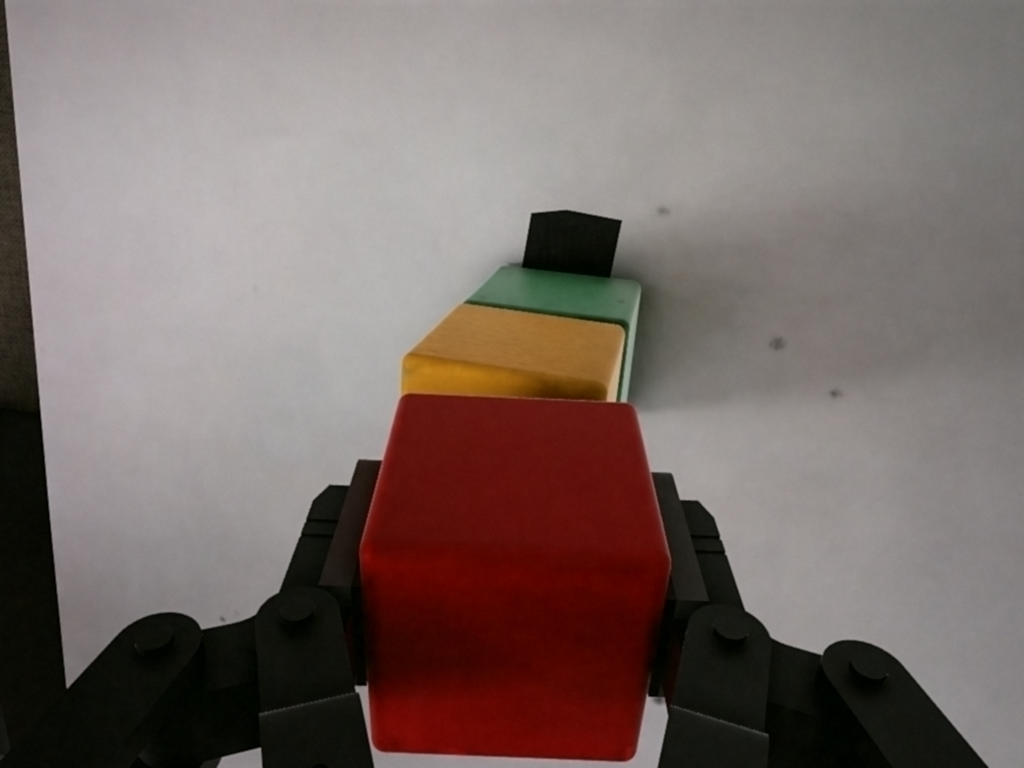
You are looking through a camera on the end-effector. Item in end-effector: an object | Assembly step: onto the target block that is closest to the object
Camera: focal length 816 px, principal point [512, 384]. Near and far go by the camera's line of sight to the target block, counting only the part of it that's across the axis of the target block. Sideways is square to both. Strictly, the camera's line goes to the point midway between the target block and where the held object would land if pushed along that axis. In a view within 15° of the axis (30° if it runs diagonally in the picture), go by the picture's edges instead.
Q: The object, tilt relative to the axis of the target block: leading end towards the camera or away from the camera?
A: towards
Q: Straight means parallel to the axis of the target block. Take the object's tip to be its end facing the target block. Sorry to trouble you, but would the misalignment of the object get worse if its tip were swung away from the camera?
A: No
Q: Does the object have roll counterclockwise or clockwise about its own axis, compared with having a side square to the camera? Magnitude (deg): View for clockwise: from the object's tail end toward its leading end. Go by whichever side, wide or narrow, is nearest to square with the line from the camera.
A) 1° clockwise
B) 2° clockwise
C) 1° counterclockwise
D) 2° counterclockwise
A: B
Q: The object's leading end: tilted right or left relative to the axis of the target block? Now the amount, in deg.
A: left, 14°
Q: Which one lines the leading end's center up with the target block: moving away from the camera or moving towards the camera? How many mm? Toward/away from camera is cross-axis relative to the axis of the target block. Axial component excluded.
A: away, 5.2 mm
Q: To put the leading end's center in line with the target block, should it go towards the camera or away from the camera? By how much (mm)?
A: away, 5.2 mm
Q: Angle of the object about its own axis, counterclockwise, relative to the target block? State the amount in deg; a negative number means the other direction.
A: 1
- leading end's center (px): [512, 490]
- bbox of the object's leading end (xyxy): [400, 388, 635, 578]
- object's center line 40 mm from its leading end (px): [509, 634]
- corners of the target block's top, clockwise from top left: [399, 356], [606, 387], [582, 570], [394, 534]
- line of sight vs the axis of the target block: 30°
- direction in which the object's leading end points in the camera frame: [0.01, -0.49, 0.87]
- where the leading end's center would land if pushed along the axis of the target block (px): [526, 460]
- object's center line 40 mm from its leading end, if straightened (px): [461, 603]
